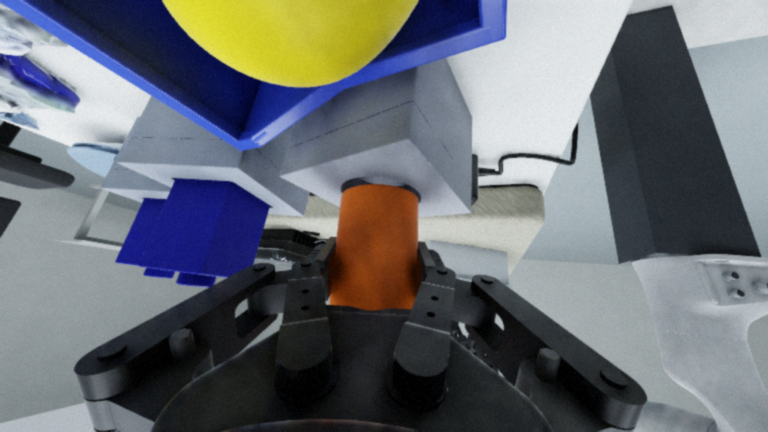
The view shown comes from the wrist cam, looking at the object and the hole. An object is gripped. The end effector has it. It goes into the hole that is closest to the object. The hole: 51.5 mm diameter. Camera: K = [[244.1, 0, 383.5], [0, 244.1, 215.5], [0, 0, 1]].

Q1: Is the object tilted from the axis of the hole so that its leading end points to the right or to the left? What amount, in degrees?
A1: Left, 4.2°
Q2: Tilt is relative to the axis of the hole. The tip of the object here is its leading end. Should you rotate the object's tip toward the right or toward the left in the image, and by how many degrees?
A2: Toward the right, 4.2°
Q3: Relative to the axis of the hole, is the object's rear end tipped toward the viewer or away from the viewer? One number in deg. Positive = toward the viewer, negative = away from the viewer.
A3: -0.6
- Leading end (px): (379, 199)
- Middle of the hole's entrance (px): (380, 196)
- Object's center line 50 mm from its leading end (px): (374, 281)
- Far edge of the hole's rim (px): (378, 209)
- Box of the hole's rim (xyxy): [340, 177, 420, 210]
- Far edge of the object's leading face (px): (378, 211)
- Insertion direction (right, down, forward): [0.12, -0.94, 0.31]
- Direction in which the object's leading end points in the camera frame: [0.05, -0.95, 0.30]
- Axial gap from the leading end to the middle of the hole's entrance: 4.7 mm
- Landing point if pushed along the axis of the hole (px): (380, 193)
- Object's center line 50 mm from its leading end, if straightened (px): (368, 281)
